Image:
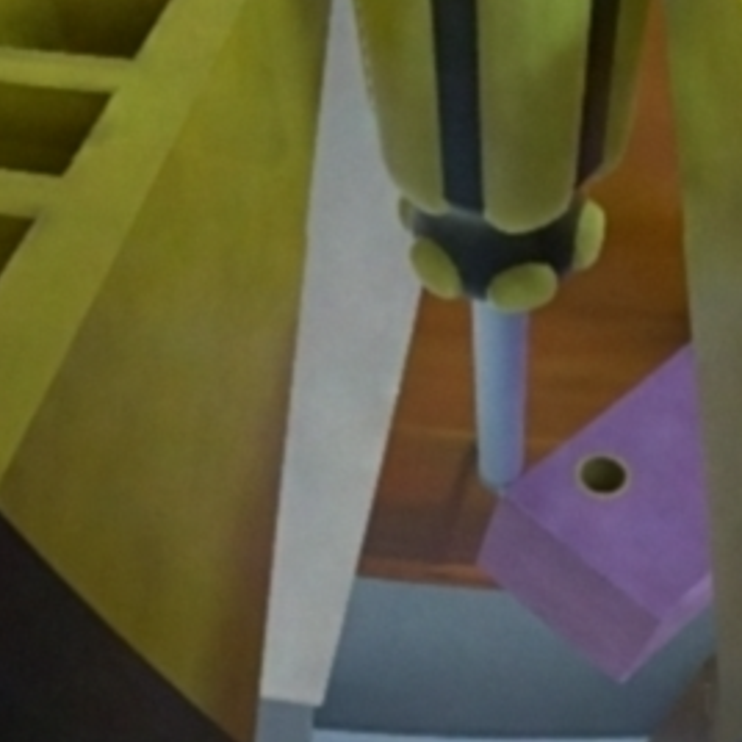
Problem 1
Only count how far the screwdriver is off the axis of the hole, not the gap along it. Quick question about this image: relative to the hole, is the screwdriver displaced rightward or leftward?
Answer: It's displaced leftward.
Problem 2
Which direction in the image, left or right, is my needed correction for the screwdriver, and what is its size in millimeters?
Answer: Right, 13 mm
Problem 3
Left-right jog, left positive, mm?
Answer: -13 mm
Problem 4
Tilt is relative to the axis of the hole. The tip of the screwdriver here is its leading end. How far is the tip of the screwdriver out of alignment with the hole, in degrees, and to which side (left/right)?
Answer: 4.3 degrees, right
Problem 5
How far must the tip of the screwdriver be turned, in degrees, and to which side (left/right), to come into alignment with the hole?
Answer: 4.3 degrees, left
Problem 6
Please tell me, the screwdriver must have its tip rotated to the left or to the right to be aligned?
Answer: To the left.
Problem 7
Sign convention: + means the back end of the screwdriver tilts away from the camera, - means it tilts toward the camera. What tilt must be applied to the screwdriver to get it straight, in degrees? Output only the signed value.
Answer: +13.2
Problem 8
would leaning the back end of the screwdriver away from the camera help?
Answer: yes
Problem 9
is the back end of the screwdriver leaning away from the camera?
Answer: no
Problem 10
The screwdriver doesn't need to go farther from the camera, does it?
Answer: Yes, it does.
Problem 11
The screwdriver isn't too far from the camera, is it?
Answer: No, it isn't.
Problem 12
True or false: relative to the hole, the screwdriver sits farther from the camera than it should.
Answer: False
